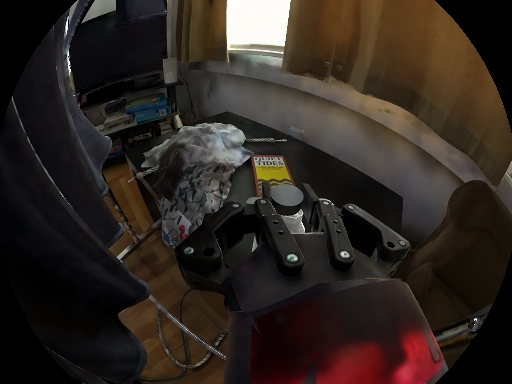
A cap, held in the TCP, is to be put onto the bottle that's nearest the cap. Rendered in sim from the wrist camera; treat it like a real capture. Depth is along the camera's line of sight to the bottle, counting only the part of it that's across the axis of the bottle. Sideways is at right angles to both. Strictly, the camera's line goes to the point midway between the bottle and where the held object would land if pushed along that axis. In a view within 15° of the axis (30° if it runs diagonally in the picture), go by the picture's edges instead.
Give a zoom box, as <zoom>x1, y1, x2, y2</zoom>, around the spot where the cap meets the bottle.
<zoom>230, 170, 330, 270</zoom>
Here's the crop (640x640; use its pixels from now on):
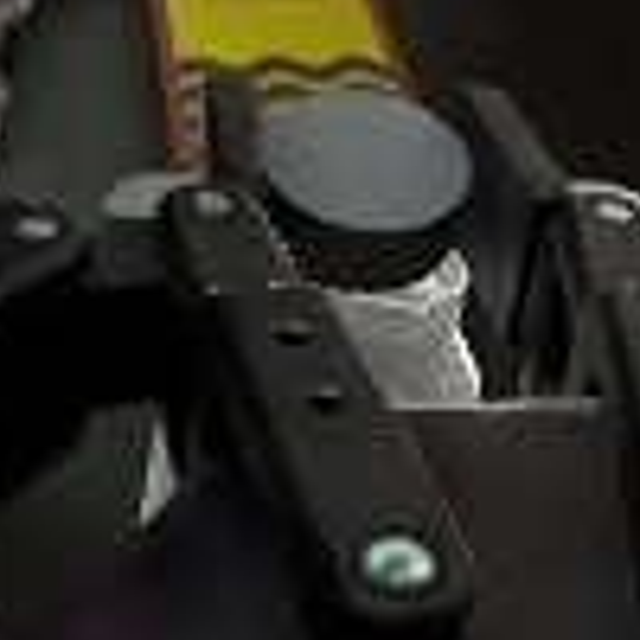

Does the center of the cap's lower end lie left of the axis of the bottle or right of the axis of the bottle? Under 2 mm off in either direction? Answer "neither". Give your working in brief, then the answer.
Leading end at (354, 218), bottle at (394, 247)
Gap along the axis ≈ 4.2 mm
Pushed straight on, it lands at (348, 237)
Its miss has a component of 46.7 px left
Scale that way ≈ 6.75 px/mm
Offset = 46.7 / 6.75 = 6.9 mm
Answer: Left

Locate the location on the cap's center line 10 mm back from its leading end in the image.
(363, 166)

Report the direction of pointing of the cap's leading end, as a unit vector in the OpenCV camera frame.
[-0.03, 0.77, 0.64]
